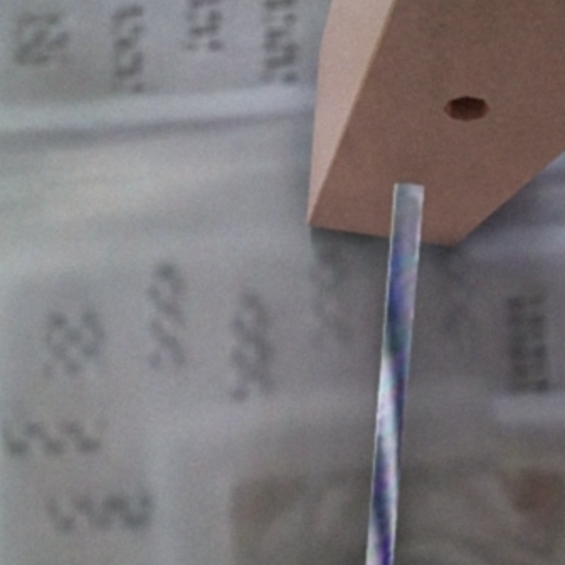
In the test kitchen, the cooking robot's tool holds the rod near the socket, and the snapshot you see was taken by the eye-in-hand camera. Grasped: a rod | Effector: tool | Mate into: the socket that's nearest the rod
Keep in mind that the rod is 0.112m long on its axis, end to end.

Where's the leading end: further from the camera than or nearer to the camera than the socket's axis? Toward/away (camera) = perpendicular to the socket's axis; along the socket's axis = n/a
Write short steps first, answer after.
Leading end at (409, 185), socket at (466, 109)
Gap along the axis ≈ 10.1 mm
Pushed straight in, it lands at (412, 126)
Its miss has a component of 18.7 px further from the camera
Scale that way ≈ 3.25 px/mm
Offset = 18.7 / 3.25 = 5.8 mm
Final answer: Further
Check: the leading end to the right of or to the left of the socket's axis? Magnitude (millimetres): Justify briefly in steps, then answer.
Leading end at (409, 185), socket at (466, 109)
Gap along the axis ≈ 10.1 mm
Pushed straight in, it lands at (412, 126)
Its miss has a component of 52.7 px to the left
Scale that way ≈ 6.28 px/mm
Offset = 52.7 / 6.28 = 8.4 mm
Final answer: Left, 8.4 mm
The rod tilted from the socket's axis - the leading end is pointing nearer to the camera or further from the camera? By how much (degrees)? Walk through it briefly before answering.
If it were straight, the rod would be seen about 67° from end-on
It's seen about 84° from end-on
Its tail end leans 84 - 67 = 17° further from the camera, so its leading end points nearer to the camera
Final answer: Nearer, 17 deg
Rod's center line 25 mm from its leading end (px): (397, 337)
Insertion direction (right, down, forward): [0.06, -0.99, 0.11]
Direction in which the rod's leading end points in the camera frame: [0.07, -0.98, -0.19]
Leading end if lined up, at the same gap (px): (463, 171)
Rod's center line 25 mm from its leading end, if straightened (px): (400, 336)
